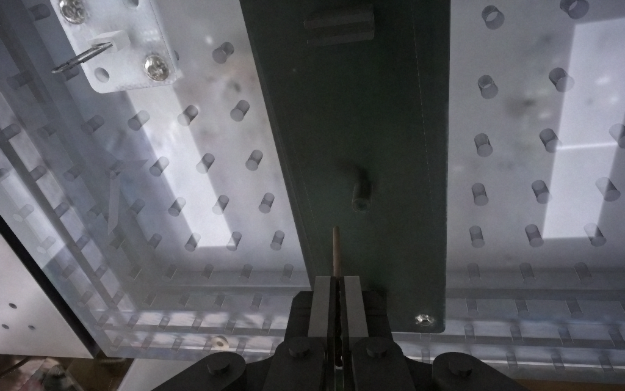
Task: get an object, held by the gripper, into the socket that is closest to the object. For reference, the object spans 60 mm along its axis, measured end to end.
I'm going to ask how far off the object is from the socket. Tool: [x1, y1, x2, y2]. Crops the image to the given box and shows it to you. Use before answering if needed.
[290, 200, 390, 300]
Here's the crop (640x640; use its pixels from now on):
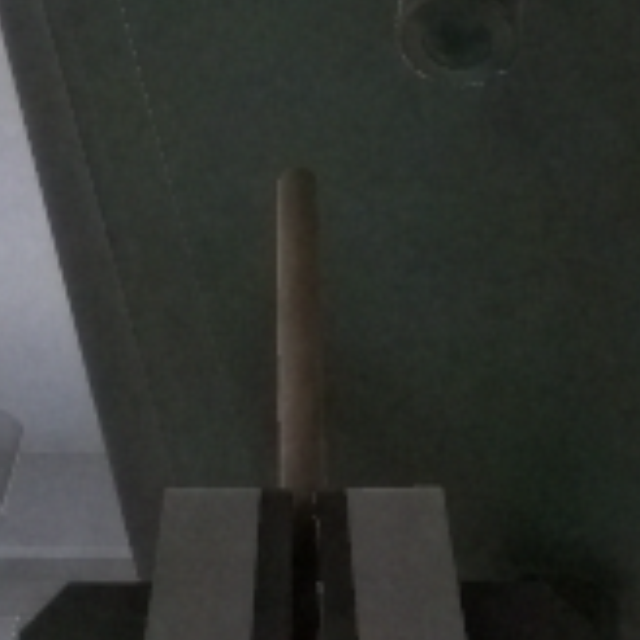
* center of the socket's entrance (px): (457, 41)
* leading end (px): (297, 180)
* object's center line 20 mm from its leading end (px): (301, 412)
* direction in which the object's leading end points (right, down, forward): [0.04, -0.59, 0.81]
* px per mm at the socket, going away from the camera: 12.4
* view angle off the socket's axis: 37.5°
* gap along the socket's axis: 10 mm
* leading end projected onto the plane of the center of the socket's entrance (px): (316, 76)
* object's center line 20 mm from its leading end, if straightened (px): (256, 410)
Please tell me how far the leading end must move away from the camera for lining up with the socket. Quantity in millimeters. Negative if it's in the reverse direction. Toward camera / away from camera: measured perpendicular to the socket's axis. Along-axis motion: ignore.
-5
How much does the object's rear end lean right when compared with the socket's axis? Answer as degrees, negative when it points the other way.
7.3
